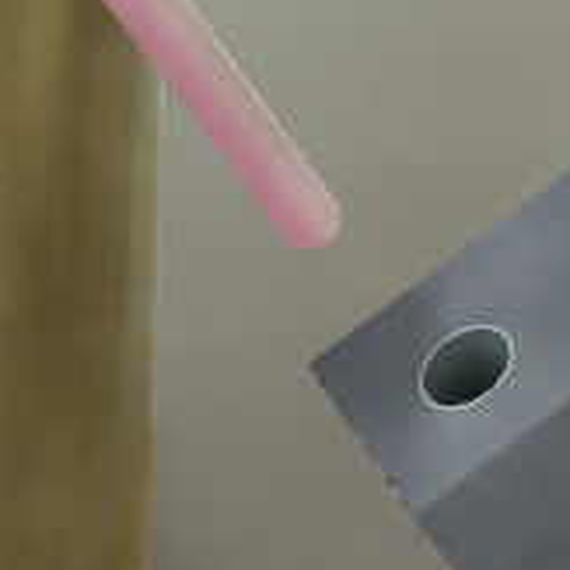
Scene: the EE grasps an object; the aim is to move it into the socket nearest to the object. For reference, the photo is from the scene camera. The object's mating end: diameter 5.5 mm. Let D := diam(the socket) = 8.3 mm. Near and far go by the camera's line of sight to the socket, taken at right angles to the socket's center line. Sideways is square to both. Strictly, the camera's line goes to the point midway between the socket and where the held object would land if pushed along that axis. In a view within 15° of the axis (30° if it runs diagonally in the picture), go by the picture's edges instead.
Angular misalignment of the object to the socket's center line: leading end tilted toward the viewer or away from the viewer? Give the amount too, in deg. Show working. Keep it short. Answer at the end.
If it were straight, the object would be seen about 50° from end-on
It's seen about 51° from end-on
Its rear end leans 51 - 50 = 1° away from the viewer, so its leading end points toward the viewer
Answer: 1 deg toward
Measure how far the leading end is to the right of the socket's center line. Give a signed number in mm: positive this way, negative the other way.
-3.0
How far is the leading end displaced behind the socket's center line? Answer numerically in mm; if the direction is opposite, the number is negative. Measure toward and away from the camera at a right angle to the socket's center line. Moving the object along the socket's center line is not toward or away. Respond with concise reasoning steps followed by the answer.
Leading end at (319, 231), socket at (465, 367)
Gap along the axis ≈ 22.9 mm
Pushed straight in, it lands at (443, 395)
Its miss has a component of 8.9 px toward the viewer
Scale that way ≈ 7.76 px/mm
Offset = 8.9 / 7.76 = 1.1 mm
Answer: -1.1
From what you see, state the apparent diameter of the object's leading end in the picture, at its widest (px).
62
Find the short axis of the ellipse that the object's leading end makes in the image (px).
39
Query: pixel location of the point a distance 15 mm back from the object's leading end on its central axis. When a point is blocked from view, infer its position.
(234, 118)
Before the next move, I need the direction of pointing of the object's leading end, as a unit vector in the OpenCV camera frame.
[0.50, 0.63, 0.59]
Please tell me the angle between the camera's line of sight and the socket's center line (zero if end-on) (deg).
48
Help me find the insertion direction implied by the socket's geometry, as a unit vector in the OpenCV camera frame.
[0.50, 0.62, 0.61]
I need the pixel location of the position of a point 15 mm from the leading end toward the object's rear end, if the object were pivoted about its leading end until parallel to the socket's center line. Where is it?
(234, 120)
